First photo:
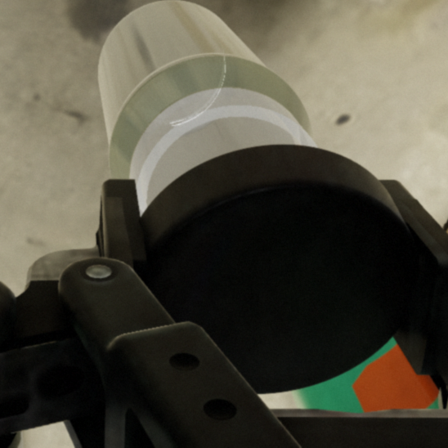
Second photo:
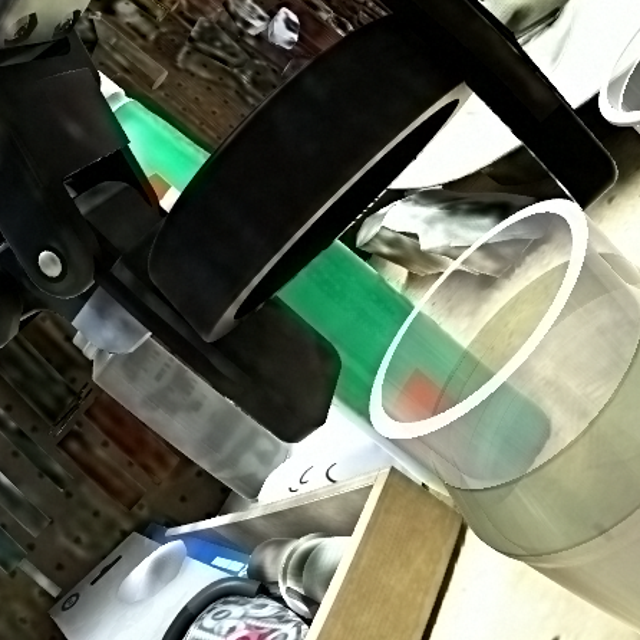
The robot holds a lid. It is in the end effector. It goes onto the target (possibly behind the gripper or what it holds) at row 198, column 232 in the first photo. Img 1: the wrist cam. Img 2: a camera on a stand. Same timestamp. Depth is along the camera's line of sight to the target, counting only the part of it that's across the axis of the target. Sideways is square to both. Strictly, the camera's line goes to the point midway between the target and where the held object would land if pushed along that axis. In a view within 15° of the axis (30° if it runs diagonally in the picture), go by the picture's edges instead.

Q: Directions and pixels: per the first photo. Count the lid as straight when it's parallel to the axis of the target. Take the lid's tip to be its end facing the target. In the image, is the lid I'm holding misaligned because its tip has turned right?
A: Yes

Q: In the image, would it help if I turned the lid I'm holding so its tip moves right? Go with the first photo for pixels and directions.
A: No

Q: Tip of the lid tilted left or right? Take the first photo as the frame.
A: Right

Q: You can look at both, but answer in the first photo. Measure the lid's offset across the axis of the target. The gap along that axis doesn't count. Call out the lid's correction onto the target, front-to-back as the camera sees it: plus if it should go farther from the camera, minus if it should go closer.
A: -2.9 mm

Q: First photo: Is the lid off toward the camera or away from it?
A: away

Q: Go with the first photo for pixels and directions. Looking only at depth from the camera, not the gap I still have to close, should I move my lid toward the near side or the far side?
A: Toward the near side.

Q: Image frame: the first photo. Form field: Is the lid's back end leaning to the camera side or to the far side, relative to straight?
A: The back end leans 11° to the far side.
